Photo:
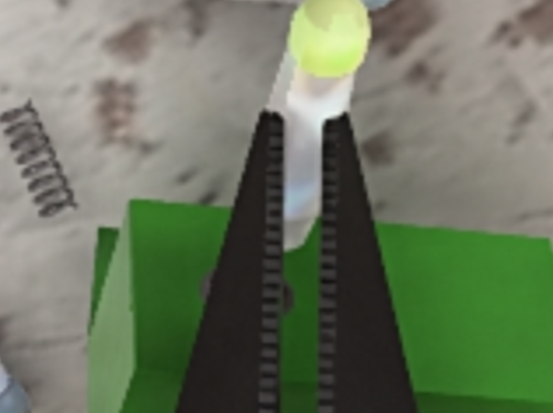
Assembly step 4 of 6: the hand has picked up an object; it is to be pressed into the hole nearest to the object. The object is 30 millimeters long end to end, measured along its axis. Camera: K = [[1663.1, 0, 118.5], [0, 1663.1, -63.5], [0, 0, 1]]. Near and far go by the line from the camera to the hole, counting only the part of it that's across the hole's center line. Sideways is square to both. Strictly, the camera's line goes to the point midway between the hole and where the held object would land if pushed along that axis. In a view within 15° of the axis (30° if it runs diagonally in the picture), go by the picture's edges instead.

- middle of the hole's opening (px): (247,293)
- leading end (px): (272,244)
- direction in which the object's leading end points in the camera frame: [-0.09, 0.72, 0.69]
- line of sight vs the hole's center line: 37.3°
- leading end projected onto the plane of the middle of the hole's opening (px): (262,270)
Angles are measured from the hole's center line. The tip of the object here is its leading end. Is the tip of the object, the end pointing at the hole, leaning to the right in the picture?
Yes
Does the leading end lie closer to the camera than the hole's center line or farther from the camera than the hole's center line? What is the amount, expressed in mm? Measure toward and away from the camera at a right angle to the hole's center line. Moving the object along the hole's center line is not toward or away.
farther, 3.0 mm
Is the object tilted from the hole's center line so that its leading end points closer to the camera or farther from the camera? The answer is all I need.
farther
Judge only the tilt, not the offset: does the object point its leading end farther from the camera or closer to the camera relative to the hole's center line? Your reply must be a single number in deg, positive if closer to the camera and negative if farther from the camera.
-2.1
